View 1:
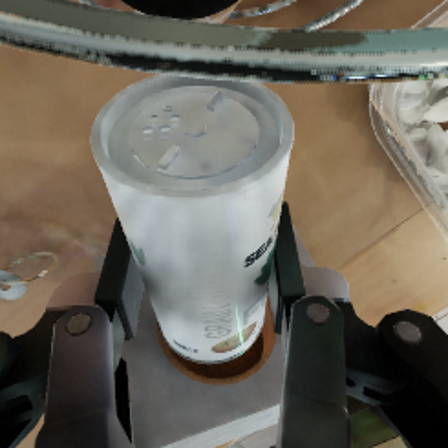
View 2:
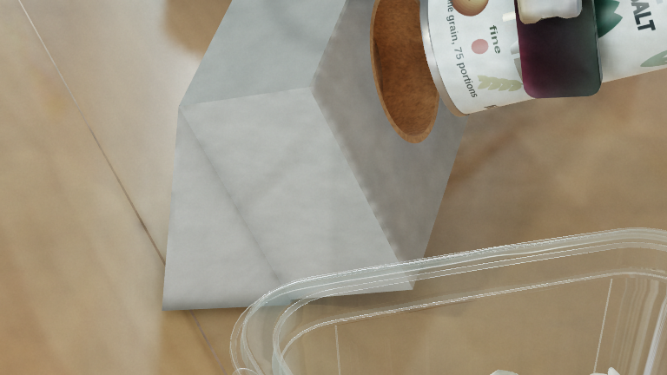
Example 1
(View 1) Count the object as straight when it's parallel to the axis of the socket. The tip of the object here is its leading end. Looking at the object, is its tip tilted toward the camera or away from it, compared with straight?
away
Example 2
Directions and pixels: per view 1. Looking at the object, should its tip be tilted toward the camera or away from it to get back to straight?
toward
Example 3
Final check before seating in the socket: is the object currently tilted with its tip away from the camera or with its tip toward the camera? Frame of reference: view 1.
It is tilted with its tip 4° away from the camera.
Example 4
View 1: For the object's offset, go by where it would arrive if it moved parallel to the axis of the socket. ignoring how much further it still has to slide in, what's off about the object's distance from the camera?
it's too close
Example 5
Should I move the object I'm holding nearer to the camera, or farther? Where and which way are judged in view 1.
I should move it farther.
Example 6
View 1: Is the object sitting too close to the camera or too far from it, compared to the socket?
Too close
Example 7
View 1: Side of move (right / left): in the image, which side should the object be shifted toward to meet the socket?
Right
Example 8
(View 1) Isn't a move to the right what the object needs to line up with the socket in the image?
Yes
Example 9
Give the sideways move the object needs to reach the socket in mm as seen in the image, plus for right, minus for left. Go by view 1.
+3.5 mm
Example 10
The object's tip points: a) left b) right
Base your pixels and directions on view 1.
b
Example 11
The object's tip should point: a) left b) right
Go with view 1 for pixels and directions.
a
